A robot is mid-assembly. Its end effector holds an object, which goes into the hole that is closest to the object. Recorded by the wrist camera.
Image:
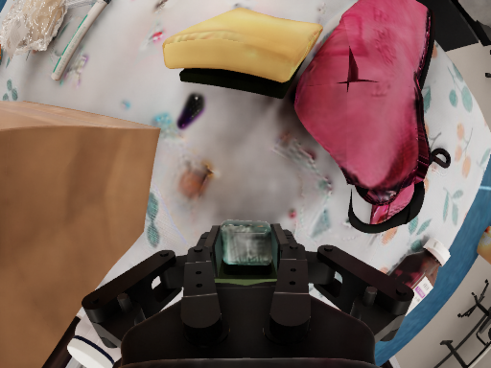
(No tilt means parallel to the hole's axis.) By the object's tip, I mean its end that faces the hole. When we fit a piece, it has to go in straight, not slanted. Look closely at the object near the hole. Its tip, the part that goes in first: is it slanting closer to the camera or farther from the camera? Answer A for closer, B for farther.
A
